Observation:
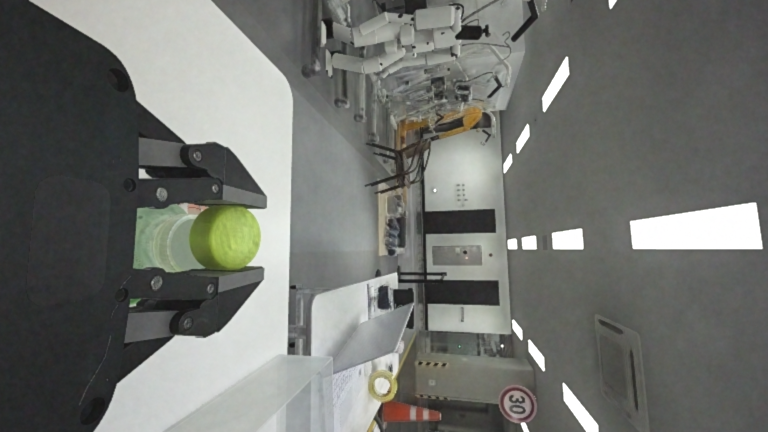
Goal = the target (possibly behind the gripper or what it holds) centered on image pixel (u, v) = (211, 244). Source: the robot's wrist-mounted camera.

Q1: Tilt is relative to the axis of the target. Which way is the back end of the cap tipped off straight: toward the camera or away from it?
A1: The back end is tipped toward the camera.
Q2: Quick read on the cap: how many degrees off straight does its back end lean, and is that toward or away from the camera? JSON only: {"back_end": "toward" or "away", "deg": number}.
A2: {"back_end": "toward", "deg": 10}
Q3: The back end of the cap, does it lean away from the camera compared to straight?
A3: No
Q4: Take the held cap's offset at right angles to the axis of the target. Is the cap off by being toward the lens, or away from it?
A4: Toward the lens, 2 mm.
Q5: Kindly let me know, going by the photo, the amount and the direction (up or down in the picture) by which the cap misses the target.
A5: Up, 3 mm
